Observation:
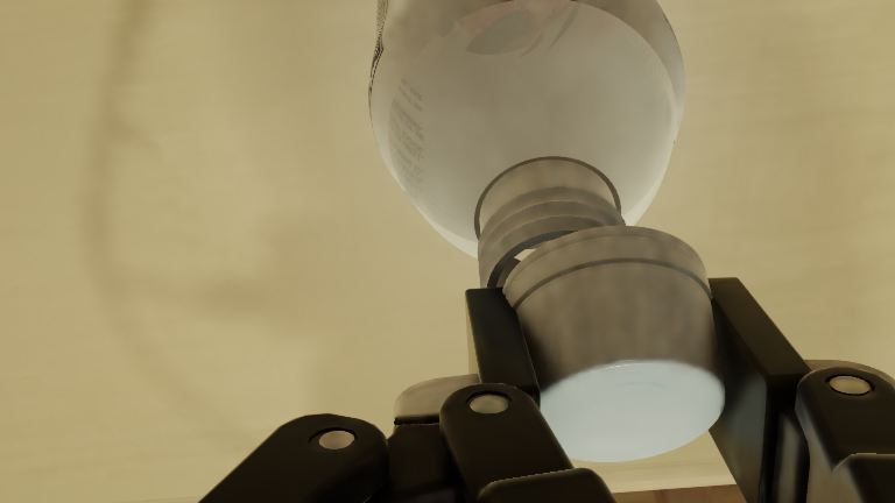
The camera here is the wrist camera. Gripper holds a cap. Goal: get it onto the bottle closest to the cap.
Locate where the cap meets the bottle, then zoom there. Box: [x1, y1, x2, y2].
[430, 70, 810, 450]
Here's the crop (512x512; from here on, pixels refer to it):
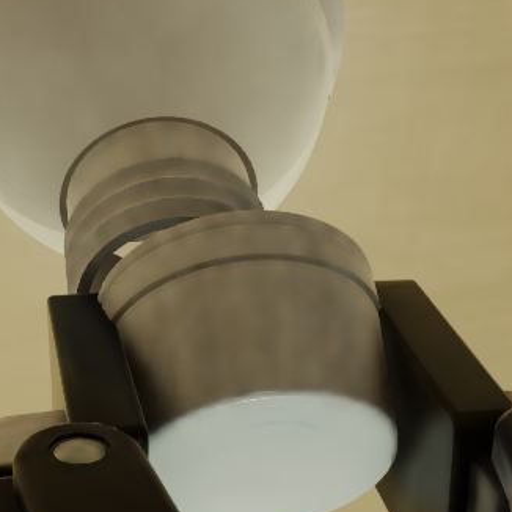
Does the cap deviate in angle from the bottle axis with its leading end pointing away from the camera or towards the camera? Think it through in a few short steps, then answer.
If it were straight, the cap would be seen about 41° from end-on
It's seen about 54° from end-on
Its tail end leans 54 - 41 = 13° away from the camera, so its leading end points towards the camera
So: towards
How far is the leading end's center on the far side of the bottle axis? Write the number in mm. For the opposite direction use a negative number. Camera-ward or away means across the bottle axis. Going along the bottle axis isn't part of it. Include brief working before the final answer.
Leading end at (232, 298), bottle at (176, 298)
Gap along the axis ≈ 5.1 mm
Pushed straight on, it lands at (226, 271)
Its miss has a component of 16.2 px towards the camera
Scale that way ≈ 6.25 px/mm
Offset = 16.2 / 6.25 = 2.6 mm
So: -2.6
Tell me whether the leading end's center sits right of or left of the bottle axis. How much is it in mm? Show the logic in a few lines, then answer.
Leading end at (232, 298), bottle at (176, 298)
Gap along the axis ≈ 5.1 mm
Pushed straight on, it lands at (226, 271)
Its miss has a component of 54.3 px right
Scale that way ≈ 8.18 px/mm
Offset = 54.3 / 8.18 = 6.6 mm
So: 6.6 mm right
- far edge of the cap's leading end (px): (247, 372)
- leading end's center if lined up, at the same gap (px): (181, 325)
